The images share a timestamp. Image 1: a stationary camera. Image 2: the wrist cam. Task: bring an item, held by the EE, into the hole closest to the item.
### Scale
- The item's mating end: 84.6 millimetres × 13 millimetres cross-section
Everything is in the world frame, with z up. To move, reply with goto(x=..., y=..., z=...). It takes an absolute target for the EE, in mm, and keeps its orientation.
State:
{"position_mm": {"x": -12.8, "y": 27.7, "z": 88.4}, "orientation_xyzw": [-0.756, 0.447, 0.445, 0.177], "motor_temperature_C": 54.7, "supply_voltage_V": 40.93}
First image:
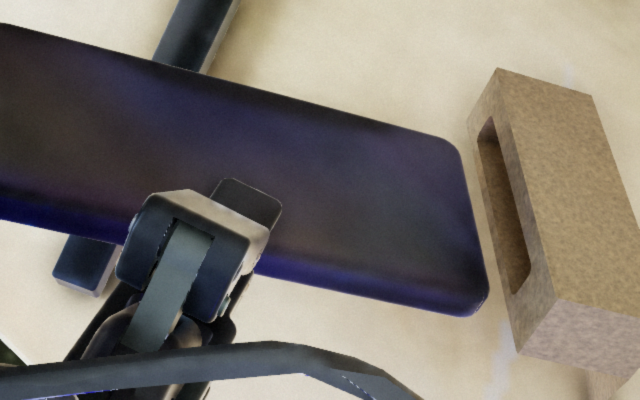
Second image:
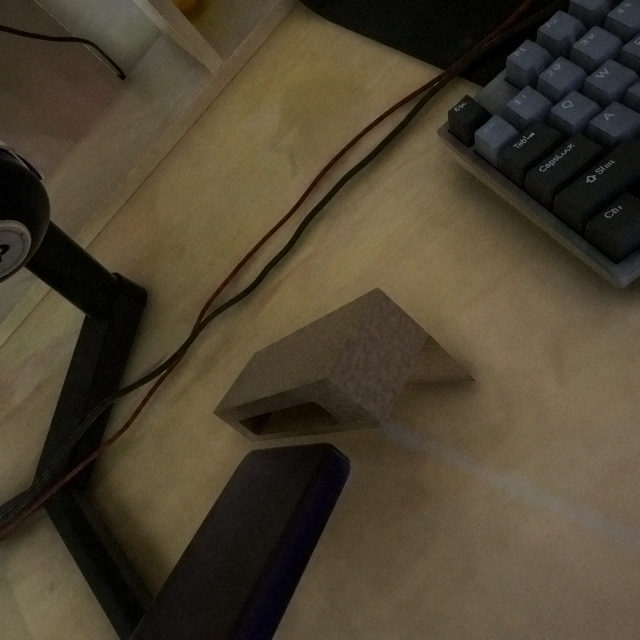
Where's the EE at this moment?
{"x": -12.8, "y": 27.7, "z": 88.4}
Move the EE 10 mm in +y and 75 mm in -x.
goto(x=-87.8, y=37.7, z=88.4)
